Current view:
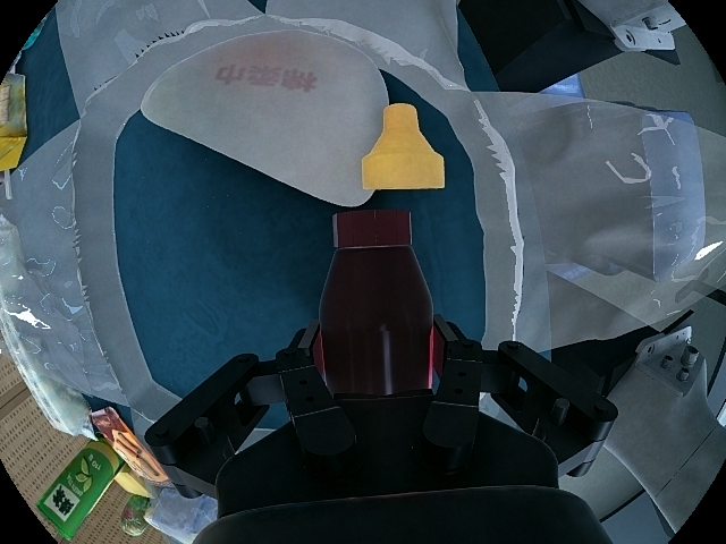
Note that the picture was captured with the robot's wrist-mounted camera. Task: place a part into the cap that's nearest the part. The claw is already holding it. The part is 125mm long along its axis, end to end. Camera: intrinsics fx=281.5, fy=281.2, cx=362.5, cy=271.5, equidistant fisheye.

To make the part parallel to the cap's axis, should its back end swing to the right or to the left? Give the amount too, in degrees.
1 degree left
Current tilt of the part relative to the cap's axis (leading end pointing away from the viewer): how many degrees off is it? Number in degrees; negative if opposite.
9
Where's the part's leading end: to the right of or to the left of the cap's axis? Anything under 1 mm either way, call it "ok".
left
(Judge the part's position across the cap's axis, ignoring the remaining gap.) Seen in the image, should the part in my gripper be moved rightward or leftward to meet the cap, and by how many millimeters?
Rightward, 16.4 mm
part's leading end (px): (371, 213)
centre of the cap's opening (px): (403, 188)
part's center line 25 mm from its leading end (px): (374, 265)
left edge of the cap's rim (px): (367, 189)
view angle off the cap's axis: 89 degrees
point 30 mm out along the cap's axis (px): (405, 243)
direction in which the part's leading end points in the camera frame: [-0.05, -0.99, -0.11]
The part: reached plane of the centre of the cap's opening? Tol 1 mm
no
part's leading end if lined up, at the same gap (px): (404, 210)
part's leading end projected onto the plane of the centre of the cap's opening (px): (370, 188)
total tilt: 9 degrees
